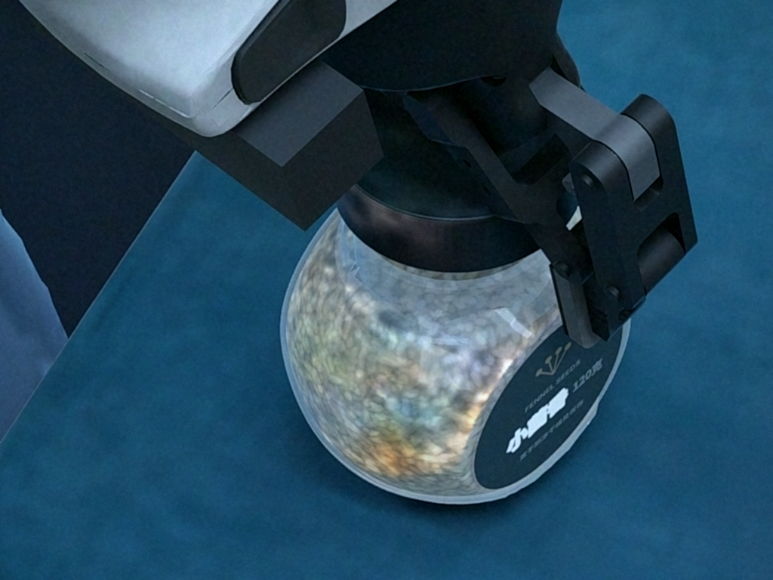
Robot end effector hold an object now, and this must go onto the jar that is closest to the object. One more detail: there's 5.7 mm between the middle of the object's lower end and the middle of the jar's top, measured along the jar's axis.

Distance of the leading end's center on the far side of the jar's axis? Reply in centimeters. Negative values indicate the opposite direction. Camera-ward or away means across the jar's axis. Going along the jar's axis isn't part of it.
+0.12
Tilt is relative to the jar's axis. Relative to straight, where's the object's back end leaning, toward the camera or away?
It's leaning away from the camera.
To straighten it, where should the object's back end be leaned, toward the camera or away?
It should be leaned toward the camera.
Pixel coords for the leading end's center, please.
[457, 179]
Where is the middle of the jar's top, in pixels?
[454, 196]
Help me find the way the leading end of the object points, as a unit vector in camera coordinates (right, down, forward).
[0.04, 0.65, 0.76]
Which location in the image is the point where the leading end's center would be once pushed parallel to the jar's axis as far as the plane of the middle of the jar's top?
[458, 193]
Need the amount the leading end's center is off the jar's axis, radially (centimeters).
0.14
